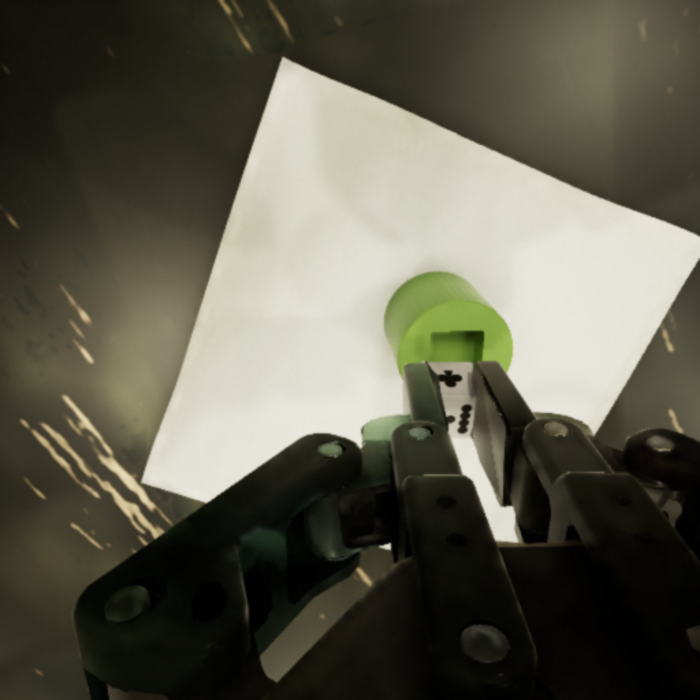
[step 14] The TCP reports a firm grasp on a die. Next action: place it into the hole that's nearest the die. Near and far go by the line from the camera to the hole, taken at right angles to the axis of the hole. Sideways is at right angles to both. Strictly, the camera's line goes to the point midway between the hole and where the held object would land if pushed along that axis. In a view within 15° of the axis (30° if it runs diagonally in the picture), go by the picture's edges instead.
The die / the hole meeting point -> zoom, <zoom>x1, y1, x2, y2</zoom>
<zoom>340, 270, 510, 440</zoom>
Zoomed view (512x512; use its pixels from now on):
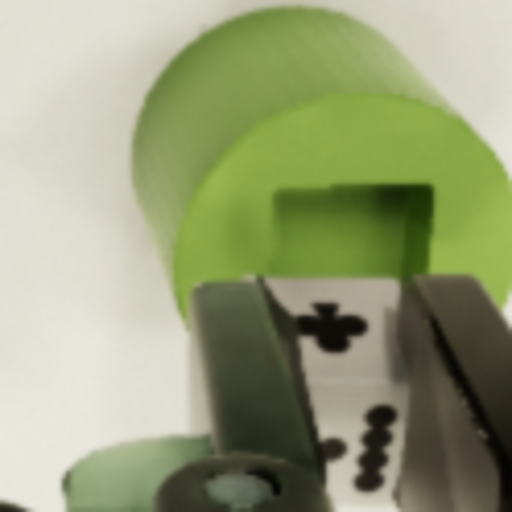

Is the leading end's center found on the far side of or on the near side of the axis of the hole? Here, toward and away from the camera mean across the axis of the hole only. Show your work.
Leading end at x=308, y=335, hole at x=350, y=261
Gap along the axis ≈ 17.5 mm
Pushed straight in, it lands at x=270, y=263
Its miss has a component of 36.6 px to the near side
Scale that way ≈ 8.4 px/mm
Offset = 36.6 / 8.4 = 4.4 mm
Answer: near side

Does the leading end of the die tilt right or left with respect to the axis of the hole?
right

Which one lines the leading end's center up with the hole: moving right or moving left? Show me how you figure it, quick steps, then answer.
Leading end at x=308, y=335, hole at x=350, y=261
Gap along the axis ≈ 17.5 mm
Pushed straight in, it lands at x=270, y=263
Its miss has a component of 70.2 px left
Scale that way ≈ 9.54 px/mm
Offset = 70.2 / 9.54 = 7.4 mm
Answer: right

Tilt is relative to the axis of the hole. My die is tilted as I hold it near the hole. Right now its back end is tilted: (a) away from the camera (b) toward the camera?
a

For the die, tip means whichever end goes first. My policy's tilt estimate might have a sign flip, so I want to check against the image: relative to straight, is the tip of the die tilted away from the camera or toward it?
The tip is tilted toward the camera.
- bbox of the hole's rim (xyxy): [266, 182, 436, 339]
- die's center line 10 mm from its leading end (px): x=323, y=406
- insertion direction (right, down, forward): [-0.09, -0.39, 0.92]
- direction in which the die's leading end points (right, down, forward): [-0.02, -0.62, 0.79]
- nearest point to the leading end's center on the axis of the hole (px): x=394, y=333
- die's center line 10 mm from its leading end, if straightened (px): x=332, y=383
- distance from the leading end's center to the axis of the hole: 8.5 mm
